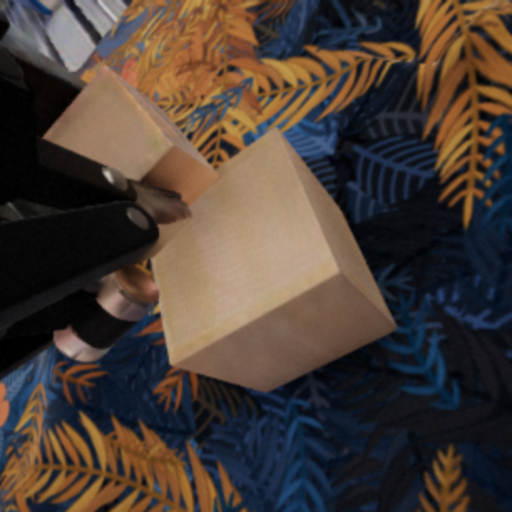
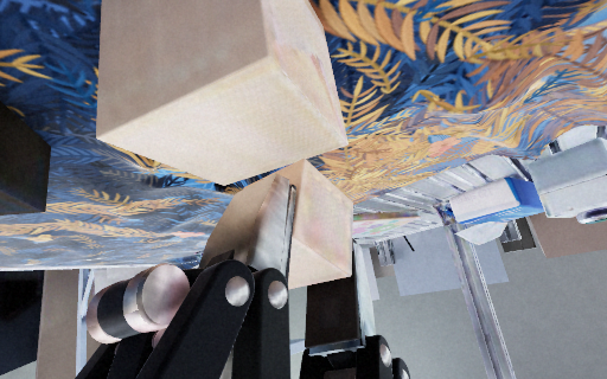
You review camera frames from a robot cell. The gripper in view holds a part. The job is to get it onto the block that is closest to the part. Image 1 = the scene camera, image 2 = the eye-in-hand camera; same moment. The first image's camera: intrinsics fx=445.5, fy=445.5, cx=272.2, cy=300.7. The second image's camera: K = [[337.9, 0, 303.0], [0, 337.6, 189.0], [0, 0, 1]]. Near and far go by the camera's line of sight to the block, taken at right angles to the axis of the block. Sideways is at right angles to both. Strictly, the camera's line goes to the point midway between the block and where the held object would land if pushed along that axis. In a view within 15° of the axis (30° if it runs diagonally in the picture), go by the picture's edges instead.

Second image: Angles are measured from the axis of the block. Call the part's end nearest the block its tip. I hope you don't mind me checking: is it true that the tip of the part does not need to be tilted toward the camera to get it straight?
No
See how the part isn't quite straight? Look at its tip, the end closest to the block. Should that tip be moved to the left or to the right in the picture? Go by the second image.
Left
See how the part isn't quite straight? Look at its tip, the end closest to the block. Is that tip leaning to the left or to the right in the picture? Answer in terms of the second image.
Right
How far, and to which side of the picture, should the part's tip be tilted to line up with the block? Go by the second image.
15° to the left
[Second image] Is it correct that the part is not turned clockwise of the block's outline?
Yes
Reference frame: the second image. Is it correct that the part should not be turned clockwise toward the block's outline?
No
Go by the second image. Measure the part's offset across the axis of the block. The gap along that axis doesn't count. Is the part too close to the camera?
No.
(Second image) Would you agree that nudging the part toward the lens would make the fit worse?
No
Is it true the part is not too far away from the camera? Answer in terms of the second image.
No
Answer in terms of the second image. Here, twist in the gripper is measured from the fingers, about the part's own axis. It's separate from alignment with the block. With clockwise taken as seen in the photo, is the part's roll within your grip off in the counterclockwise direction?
Yes
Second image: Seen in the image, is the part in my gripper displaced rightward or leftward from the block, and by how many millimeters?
Rightward, 18.5 mm
